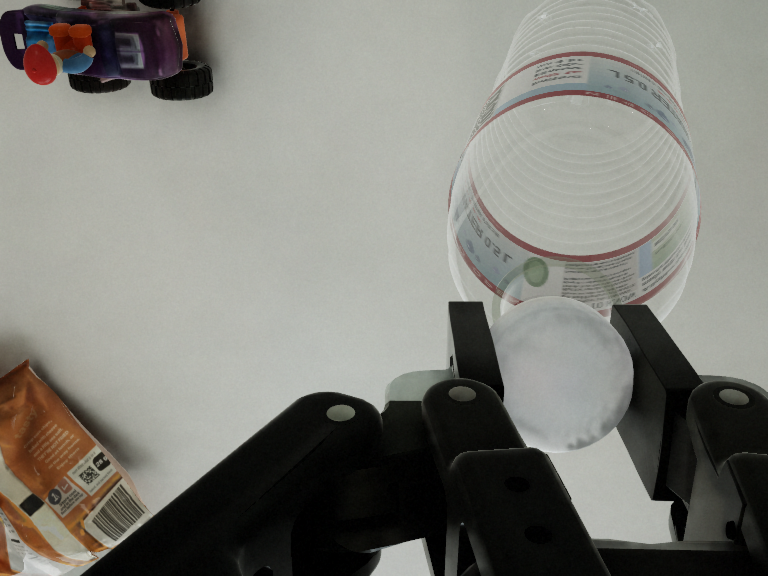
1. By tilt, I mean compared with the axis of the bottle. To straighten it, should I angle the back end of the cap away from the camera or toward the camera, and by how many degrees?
Away from the camera, 22.8 degrees
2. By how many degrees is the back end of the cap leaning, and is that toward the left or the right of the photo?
12.3°, toward the right.
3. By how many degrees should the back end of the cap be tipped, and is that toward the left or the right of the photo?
12.3°, toward the left.
